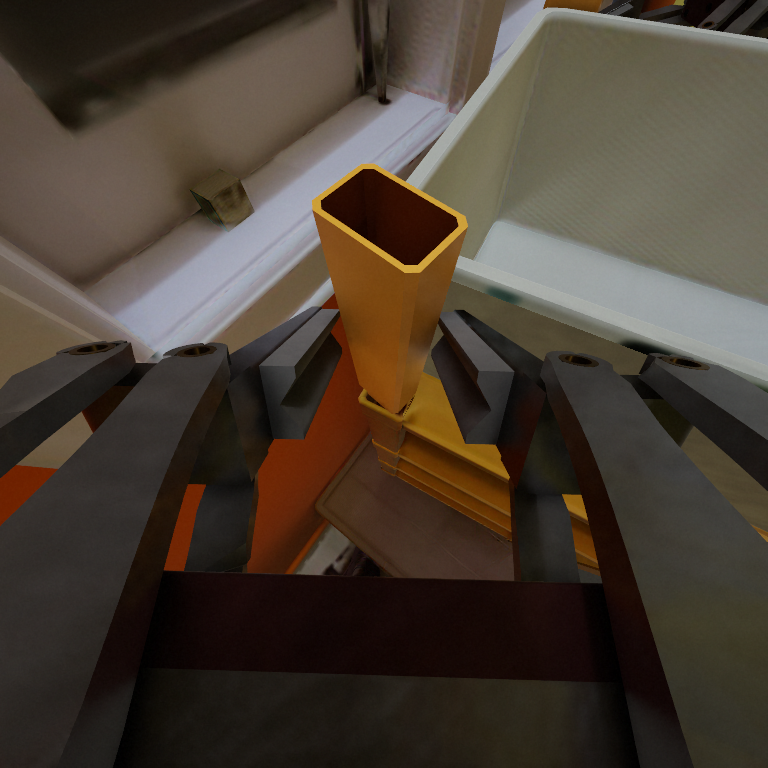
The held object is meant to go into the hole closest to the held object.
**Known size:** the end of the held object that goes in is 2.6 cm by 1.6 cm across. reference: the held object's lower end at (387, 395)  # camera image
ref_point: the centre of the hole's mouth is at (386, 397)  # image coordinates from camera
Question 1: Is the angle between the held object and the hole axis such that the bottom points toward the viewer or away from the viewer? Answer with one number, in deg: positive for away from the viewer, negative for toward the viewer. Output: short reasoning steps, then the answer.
If it were straight, the held object would be seen about 20° from end-on
It's seen about 18° from end-on
Its top leans 20 - 18 = 2° toward the viewer, so its bottom points away from the viewer
So: 2
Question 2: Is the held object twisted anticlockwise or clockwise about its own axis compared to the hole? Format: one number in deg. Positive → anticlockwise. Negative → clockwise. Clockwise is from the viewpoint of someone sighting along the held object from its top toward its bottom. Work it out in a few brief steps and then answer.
Across its bottom, its midline runs from (373, 384) to (401, 407)
Matched to the hole, that would run from (371, 387) to (403, 403)
So it's rolled about 13° clockwise
So: -13
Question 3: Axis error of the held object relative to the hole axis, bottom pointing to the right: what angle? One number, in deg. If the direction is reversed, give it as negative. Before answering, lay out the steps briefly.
Bottom at (387, 395)
50 mm back along its center line: (387, 367)
If it were straight, that would be at (386, 364)
The difference has a component of 0.9 px to the right
At about 1.83 px/mm, that's 0.9 / 1.83 = 0.5 mm
Its top leans asin(0.5 / 50) = 1° that way, so its bottom points to the left
So: -1
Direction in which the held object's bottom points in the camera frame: [0.01, 0.35, 0.94]
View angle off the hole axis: 20 deg
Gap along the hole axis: 4.0 mm
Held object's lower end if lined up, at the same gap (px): (386, 395)
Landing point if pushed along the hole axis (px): (387, 397)
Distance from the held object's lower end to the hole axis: 0.6 mm
